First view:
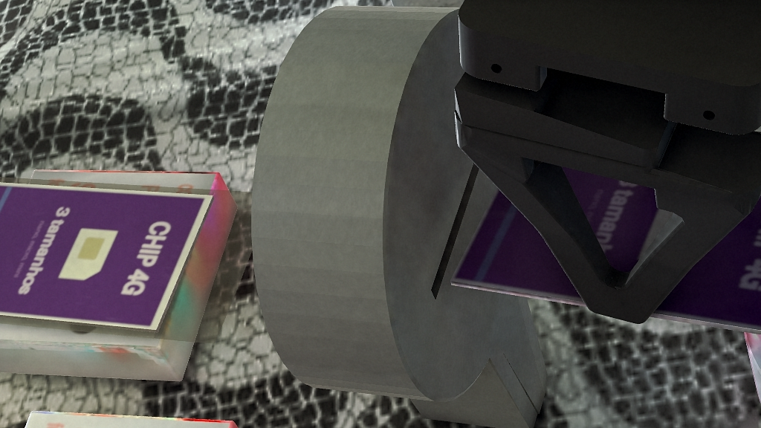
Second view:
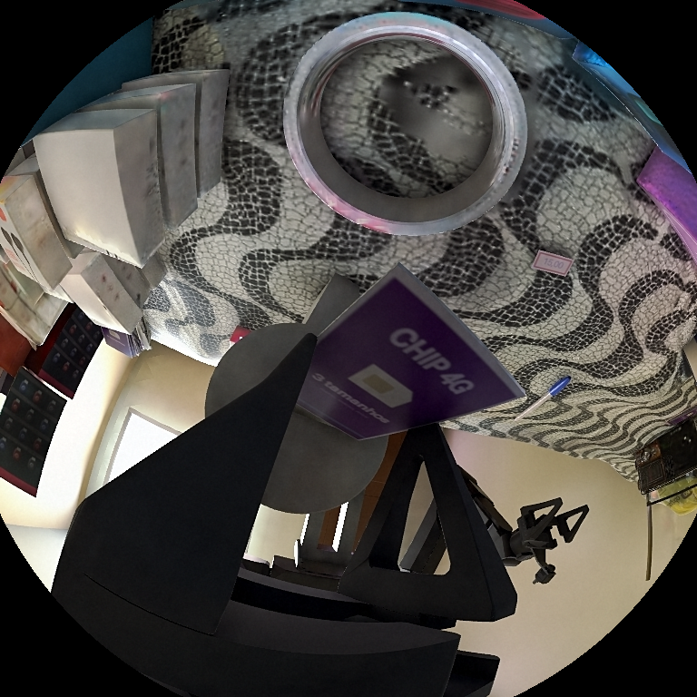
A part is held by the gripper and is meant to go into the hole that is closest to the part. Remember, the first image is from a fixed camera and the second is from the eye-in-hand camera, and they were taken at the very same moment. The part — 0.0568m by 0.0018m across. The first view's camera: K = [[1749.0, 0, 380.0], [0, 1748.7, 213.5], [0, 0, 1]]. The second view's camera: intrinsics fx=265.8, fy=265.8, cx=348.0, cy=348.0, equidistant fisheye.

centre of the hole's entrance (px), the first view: (463, 205)
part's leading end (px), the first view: (487, 209)
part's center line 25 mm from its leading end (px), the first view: (576, 221)
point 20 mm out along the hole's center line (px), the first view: (532, 210)
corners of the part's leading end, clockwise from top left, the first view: (521, 139), (522, 144), (451, 284), (450, 279)
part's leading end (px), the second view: (316, 414)
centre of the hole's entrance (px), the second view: (308, 413)
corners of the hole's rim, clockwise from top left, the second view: (257, 387), (356, 426), (354, 434), (253, 396)
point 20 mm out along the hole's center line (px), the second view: (323, 405)
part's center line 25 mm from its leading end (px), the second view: (341, 403)
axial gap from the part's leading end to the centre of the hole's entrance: 8 mm
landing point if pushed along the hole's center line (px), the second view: (310, 416)
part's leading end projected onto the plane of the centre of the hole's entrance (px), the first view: (460, 207)
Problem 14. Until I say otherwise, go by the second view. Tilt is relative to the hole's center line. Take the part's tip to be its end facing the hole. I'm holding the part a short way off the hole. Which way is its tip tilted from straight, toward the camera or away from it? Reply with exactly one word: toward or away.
toward
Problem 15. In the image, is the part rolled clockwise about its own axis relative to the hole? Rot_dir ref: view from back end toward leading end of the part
yes
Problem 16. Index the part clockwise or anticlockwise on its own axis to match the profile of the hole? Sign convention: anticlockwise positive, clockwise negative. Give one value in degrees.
10
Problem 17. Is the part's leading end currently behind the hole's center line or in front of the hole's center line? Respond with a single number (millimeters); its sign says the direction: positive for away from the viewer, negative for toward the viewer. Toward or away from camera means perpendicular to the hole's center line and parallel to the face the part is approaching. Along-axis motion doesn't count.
0
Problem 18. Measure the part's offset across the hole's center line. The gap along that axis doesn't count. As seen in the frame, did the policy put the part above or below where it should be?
Below
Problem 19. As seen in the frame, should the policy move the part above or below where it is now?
Above
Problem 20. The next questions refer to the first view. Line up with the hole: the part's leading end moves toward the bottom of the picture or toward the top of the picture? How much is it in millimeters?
1 mm up
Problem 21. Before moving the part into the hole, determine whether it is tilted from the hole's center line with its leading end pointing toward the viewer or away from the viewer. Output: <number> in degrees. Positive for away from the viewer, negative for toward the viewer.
0
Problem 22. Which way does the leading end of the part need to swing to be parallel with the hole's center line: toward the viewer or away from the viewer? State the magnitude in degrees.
0°
